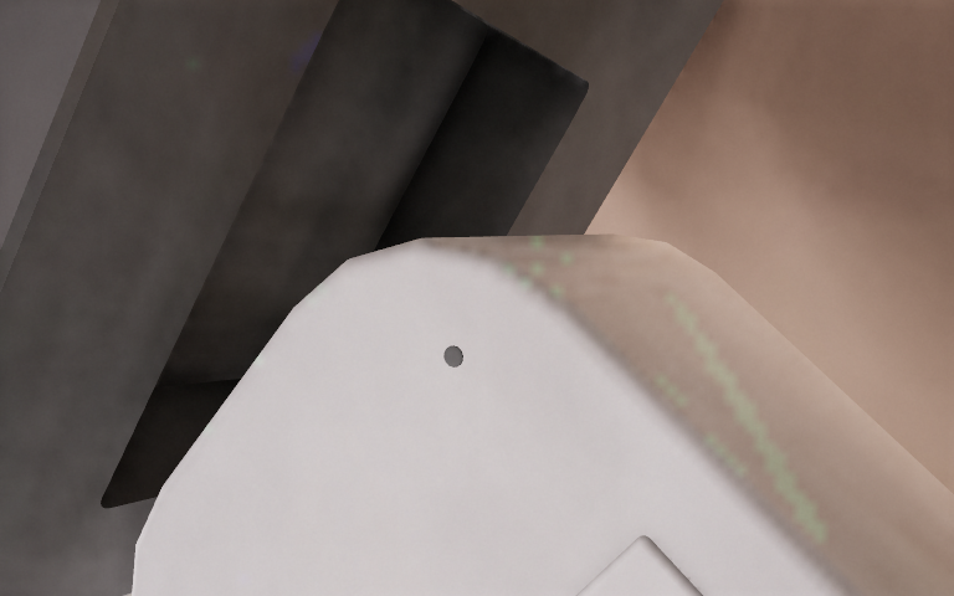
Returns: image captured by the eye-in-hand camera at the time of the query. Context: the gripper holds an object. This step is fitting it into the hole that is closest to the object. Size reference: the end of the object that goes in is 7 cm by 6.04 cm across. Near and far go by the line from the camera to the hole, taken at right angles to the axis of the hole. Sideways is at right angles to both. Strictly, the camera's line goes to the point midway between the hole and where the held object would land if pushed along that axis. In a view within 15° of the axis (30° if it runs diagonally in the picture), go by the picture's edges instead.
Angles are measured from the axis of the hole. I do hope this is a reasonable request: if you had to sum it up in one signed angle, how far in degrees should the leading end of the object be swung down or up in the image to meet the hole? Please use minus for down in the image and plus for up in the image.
-9°
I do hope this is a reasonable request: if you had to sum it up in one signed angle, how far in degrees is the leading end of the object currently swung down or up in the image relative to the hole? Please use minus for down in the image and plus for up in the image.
+9°
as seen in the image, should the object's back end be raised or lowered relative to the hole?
it should be raised.
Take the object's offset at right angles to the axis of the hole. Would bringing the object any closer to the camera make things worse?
Yes
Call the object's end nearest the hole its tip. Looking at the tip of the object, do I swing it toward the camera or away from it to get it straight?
Away
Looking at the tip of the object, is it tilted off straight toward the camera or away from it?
Toward
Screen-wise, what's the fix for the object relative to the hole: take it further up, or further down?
Take it further up on the screen.
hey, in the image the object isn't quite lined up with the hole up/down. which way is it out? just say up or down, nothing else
down
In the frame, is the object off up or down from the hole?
down
